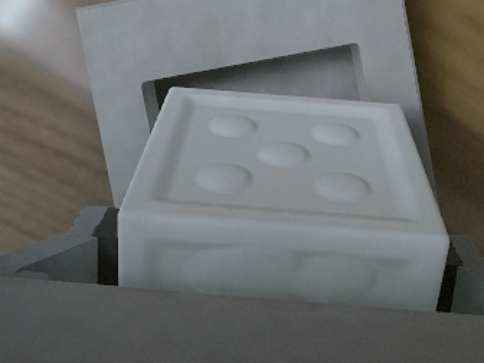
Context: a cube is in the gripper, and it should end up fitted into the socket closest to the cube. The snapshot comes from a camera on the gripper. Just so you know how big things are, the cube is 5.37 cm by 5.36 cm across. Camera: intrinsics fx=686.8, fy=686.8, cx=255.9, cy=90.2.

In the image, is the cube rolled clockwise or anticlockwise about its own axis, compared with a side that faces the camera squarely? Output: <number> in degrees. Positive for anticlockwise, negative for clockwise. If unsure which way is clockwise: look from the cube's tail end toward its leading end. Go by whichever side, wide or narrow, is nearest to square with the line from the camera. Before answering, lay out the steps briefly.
Across its leading end, its midline runs from (167, 185) to (385, 202)
Square to the camera, that would run from (167, 189) to (386, 197)
So it's rolled about 3° clockwise
Answer: -3
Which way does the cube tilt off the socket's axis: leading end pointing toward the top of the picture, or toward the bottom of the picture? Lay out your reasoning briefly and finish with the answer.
Leading end at (276, 193)
30 mm back along its center line: (274, 271)
If it were straight, that would be at (278, 226)
The difference has a component of 47.6 px toward the bottom of the picture
At about 4.83 px/mm, that's 47.6 / 4.83 = 9.9 mm
Its tail end leans asin(9.9 / 30) = 19° that way, so its leading end points toward the top of the picture
Answer: Up
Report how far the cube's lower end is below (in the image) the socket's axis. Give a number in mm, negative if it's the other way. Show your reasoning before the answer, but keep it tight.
Leading end at (276, 193), socket at (268, 170)
Gap along the axis ≈ 10.5 mm
Pushed straight in, it lands at (276, 185)
Its miss has a component of 14.5 px toward the bottom of the picture
Scale that way ≈ 3.8 px/mm
Offset = 14.5 / 3.8 = 3.8 mm
Answer: 3.8
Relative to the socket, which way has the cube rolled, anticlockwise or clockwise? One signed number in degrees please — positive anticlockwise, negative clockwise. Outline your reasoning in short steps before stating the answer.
Across its leading end, its midline runs from (167, 185) to (385, 202)
Matched to the socket, that would run from (171, 209) to (386, 178)
So it's rolled about 15° clockwise
Answer: -15
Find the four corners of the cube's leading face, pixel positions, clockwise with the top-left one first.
(169, 84), (402, 102), (371, 290), (166, 274)
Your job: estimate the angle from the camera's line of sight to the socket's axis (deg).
10 deg
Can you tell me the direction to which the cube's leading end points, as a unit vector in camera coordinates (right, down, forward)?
[0.04, -0.39, 0.92]
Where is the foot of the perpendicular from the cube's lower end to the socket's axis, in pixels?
(268, 178)
